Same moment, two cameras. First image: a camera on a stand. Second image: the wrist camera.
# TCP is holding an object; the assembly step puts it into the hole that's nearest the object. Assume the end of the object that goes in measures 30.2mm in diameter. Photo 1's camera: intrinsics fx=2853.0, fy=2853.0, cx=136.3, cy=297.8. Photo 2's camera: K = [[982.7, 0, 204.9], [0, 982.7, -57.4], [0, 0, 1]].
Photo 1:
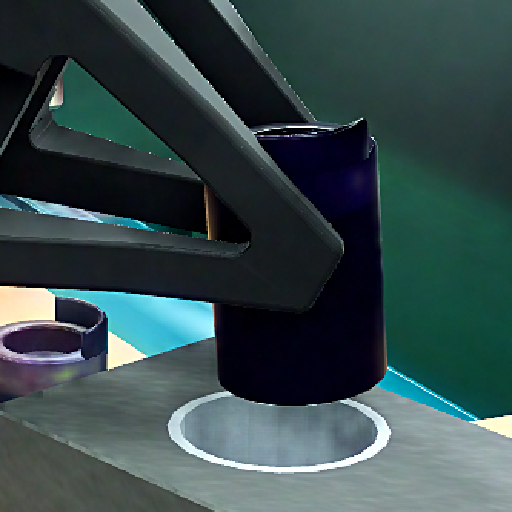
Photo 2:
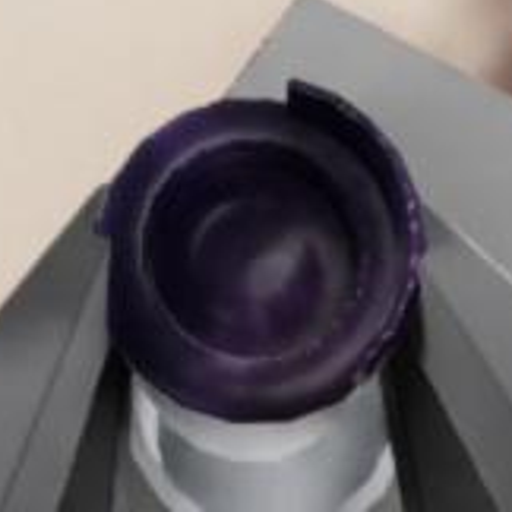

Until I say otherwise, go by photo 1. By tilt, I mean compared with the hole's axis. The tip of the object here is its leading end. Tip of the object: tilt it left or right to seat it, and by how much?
Left by 5°
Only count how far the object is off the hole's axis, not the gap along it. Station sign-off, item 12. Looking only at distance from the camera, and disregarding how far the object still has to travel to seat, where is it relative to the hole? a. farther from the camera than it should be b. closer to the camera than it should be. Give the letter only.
a
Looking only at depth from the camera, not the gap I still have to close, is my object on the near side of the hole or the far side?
It's on the far side.
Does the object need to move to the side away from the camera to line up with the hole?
No
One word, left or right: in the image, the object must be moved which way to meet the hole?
left
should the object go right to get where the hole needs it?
no
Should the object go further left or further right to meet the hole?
left
